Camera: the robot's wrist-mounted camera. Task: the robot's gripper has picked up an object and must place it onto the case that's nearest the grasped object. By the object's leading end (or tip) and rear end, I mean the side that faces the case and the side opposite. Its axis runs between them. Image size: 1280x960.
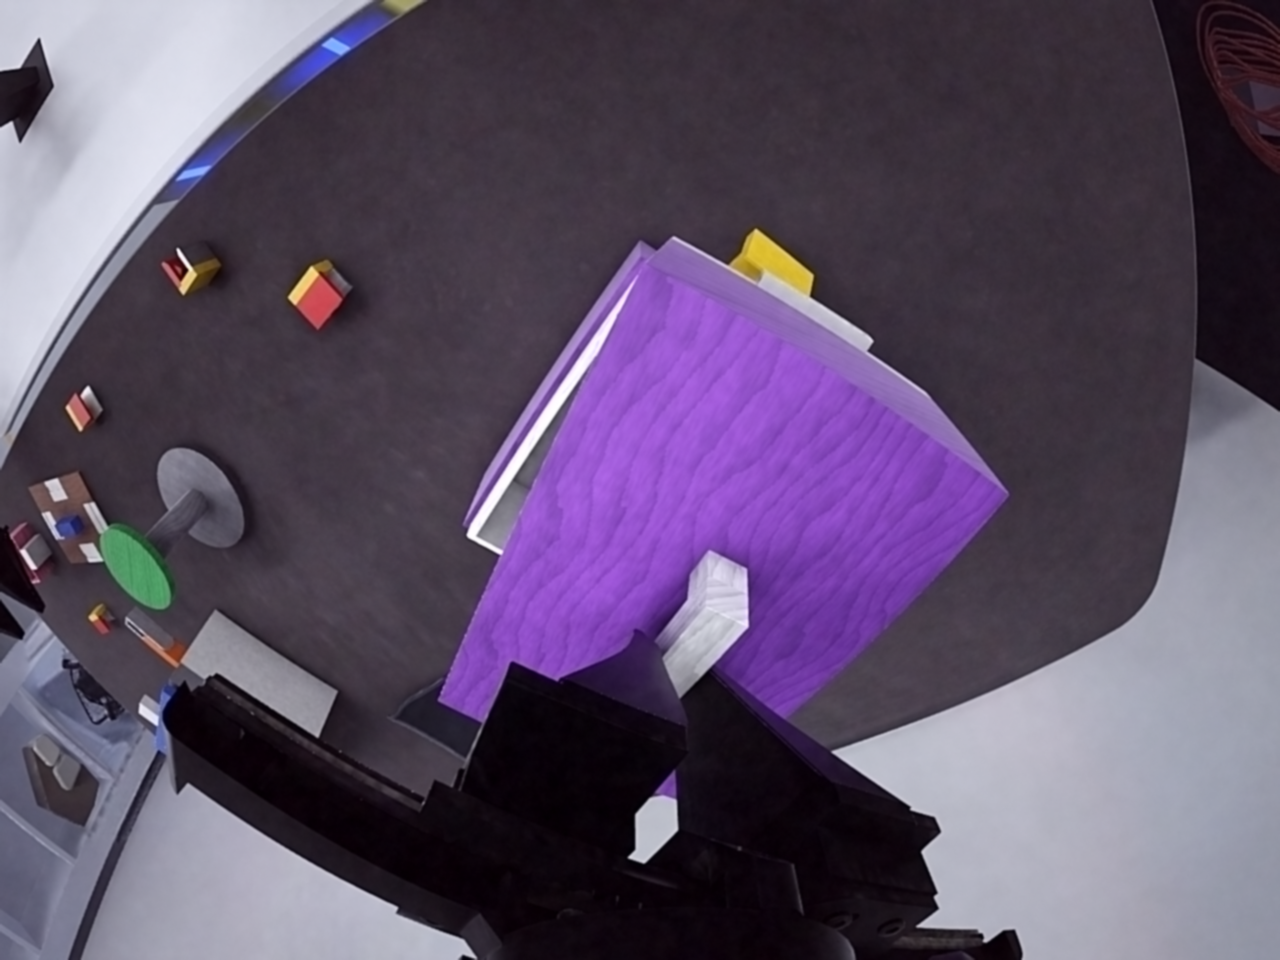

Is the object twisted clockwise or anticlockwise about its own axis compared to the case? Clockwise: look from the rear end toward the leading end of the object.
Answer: Anticlockwise

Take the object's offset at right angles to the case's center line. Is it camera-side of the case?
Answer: Yes.

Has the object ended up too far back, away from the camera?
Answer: No

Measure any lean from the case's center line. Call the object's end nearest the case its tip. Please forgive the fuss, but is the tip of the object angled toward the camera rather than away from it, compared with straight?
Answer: No

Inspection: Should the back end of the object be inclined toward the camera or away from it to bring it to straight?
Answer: The back end should be inclined 3° away from the camera.

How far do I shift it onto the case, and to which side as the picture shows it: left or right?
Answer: 25.2 mm to the left

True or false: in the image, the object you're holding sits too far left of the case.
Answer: False

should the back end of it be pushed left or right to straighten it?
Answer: right

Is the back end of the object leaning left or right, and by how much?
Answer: Left, 8°

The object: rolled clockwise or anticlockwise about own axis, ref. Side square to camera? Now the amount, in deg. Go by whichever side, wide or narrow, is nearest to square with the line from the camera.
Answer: Clockwise, 23 deg
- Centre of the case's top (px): (628, 473)
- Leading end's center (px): (687, 501)
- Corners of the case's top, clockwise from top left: (643, 273), (817, 399), (618, 615), (466, 537)
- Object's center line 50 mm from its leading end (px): (676, 579)
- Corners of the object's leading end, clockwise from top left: (680, 222), (933, 381), (687, 679), (495, 589)
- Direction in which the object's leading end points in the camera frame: [0.14, -0.48, 0.86]
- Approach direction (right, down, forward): [0.00, -0.52, 0.85]
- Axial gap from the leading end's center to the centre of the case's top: 48.3 mm
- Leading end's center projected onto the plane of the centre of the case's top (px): (679, 444)
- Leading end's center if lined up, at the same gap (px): (626, 532)
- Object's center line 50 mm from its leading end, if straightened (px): (697, 584)
